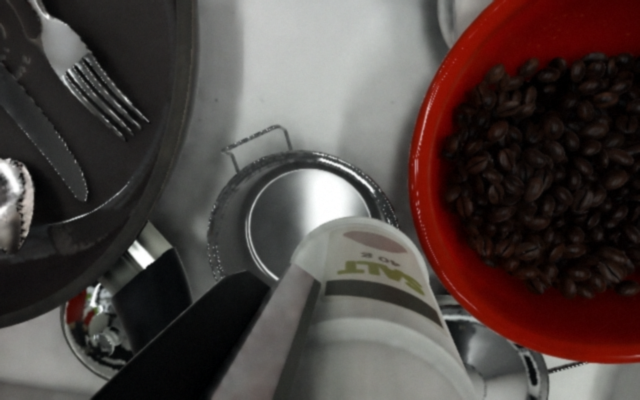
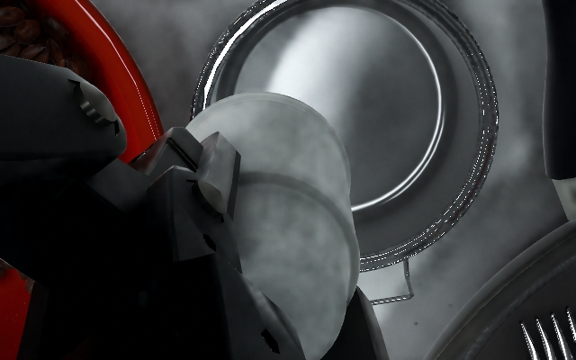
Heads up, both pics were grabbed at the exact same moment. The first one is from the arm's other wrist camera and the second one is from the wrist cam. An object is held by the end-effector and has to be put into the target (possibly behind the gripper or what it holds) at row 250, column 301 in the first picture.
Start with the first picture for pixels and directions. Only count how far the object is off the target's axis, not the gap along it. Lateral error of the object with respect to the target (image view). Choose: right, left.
Right
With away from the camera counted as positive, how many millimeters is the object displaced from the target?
-11 mm
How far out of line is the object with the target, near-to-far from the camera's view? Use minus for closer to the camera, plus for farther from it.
-11 mm
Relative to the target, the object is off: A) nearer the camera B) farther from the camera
A
